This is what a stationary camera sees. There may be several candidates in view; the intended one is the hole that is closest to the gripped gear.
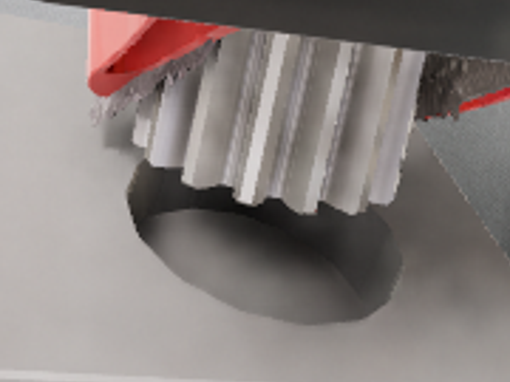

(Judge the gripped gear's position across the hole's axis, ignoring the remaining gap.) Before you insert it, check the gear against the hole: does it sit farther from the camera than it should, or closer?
Farther
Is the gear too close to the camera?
No.
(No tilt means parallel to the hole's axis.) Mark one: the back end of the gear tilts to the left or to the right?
left
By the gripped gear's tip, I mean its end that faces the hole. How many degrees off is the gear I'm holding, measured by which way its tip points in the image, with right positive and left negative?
7.6°
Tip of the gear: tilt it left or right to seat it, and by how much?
Left by 7.6°
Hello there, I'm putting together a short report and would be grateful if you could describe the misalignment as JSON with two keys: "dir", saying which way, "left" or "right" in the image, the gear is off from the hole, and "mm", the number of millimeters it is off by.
{"dir": "left", "mm": 4}
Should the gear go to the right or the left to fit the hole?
It should go to the right.
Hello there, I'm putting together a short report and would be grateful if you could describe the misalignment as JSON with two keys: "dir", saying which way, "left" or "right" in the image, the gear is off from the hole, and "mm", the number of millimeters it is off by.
{"dir": "left", "mm": 4}
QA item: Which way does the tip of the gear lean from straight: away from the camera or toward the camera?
The tip leans 10.8° toward the camera.
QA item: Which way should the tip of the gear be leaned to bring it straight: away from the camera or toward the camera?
The tip should be leaned 10.8° away from the camera.
